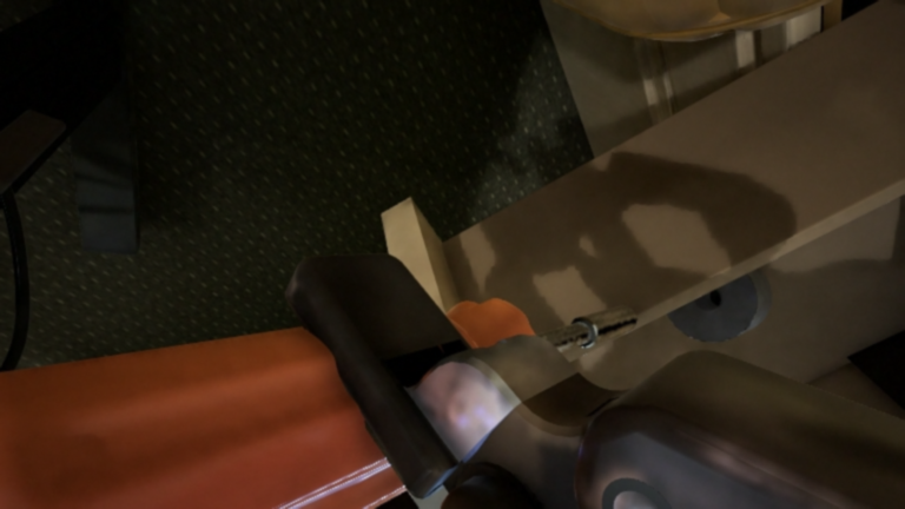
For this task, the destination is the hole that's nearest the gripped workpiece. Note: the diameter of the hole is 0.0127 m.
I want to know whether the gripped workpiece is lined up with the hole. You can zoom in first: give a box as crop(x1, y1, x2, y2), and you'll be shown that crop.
crop(580, 220, 740, 380)
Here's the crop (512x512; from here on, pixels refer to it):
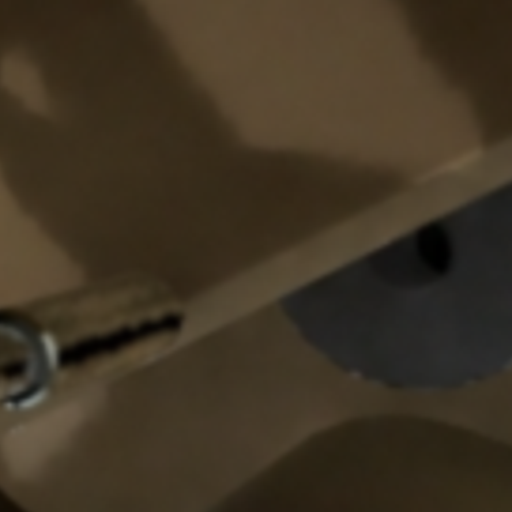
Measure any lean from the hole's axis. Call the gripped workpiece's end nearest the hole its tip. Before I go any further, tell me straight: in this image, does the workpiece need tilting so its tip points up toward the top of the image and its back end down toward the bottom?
No
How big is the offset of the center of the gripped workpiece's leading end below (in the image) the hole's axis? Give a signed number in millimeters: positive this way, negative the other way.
0.7
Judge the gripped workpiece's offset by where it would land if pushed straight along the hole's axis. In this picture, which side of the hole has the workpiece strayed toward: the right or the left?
It has strayed toward the left.
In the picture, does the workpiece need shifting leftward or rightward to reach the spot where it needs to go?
It needs shifting rightward.
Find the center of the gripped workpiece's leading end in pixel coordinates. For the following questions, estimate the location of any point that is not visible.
(176, 302)
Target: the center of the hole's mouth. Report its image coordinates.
(407, 250)
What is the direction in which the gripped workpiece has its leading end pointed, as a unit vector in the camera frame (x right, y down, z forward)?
[0.63, -0.02, 0.77]
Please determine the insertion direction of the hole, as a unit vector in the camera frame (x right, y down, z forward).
[0.65, 0.01, 0.76]
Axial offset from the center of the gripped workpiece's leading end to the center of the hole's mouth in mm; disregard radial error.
Can't tell exactly when looking along the axis: probably 79 to 109 mm. A side view would settle it.
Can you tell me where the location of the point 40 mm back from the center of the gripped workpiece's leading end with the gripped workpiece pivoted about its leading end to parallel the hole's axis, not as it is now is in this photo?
(22, 334)
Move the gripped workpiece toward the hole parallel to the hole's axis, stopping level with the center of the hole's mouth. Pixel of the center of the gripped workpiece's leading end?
(398, 254)
